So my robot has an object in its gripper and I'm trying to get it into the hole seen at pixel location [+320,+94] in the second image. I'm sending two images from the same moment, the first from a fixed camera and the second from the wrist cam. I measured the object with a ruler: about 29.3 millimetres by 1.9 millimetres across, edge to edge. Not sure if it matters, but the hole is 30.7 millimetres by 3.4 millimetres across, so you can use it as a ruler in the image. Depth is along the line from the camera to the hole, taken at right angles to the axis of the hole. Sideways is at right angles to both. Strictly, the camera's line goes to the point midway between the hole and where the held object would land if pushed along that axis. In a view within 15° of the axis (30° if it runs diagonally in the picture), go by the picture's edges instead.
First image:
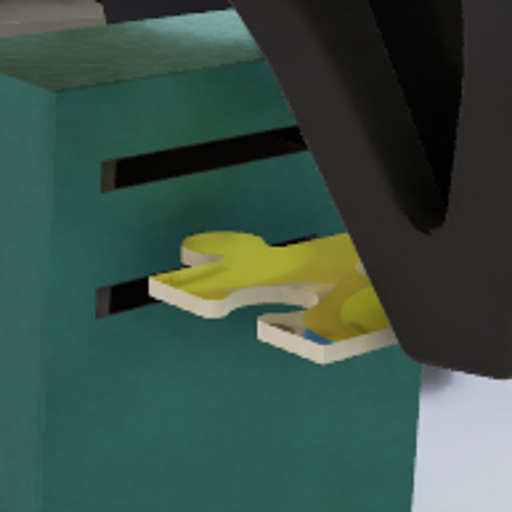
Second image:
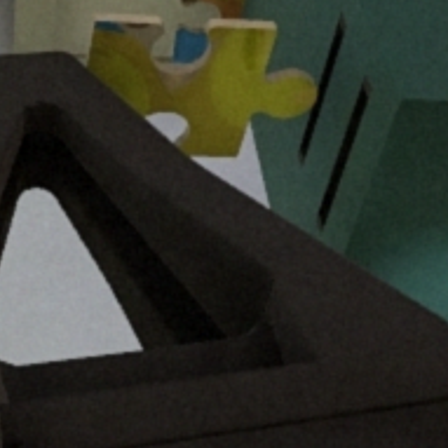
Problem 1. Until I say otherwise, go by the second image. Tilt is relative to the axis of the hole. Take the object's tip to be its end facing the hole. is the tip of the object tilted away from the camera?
yes
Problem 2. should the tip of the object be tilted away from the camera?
no
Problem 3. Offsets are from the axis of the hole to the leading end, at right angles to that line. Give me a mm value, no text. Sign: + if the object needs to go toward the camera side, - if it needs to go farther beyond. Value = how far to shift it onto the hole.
-8
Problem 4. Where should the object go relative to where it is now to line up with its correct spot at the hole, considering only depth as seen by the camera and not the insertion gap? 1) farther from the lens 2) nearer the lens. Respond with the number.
1
